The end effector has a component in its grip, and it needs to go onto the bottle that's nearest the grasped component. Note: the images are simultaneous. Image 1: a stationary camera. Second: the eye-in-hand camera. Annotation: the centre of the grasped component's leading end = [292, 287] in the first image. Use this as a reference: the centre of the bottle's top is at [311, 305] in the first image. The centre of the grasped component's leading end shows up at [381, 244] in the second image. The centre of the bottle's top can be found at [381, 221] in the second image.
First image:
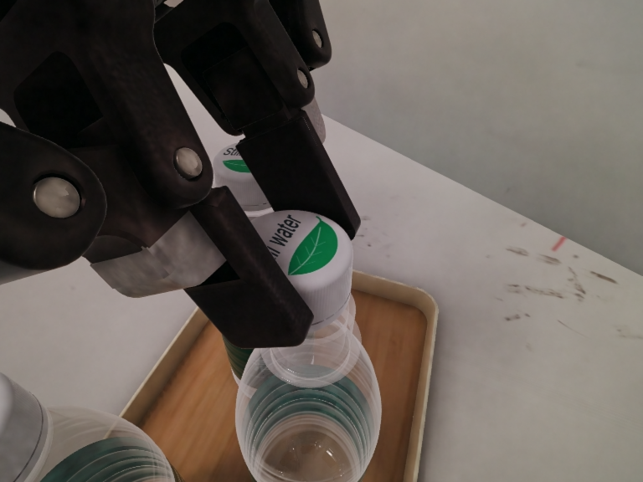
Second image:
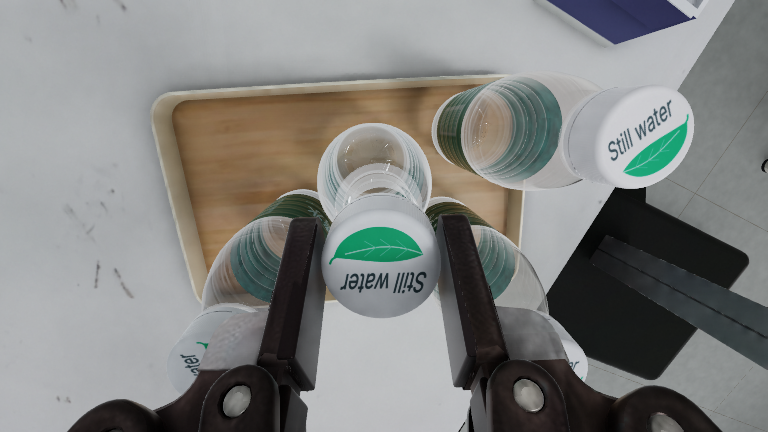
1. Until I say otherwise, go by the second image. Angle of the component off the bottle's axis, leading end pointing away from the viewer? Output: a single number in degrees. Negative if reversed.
0
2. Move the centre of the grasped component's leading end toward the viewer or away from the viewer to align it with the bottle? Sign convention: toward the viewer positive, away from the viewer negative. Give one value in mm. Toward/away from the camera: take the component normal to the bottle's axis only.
+5.9
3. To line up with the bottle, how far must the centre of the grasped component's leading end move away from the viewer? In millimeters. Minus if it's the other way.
-5.9
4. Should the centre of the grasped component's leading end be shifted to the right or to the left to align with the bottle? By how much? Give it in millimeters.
Right, 1.0 mm
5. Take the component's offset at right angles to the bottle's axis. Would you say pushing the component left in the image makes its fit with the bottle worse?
Yes
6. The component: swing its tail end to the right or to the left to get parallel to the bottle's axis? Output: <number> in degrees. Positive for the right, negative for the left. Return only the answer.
+4
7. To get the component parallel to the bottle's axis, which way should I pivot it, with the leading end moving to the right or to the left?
Left
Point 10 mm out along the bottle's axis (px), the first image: [312, 283]
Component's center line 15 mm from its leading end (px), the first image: [292, 247]
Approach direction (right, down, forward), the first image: [-0.03, 0.72, 0.69]
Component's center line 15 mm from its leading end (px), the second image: [381, 266]
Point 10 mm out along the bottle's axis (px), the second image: [382, 231]
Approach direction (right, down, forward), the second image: [-0.06, -0.28, 0.96]
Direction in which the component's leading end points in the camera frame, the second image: [0.01, -0.29, 0.96]
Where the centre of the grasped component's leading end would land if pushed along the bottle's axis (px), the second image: [380, 238]
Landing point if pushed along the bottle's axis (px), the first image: [292, 298]
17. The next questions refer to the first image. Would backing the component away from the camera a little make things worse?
Yes
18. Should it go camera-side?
Yes.
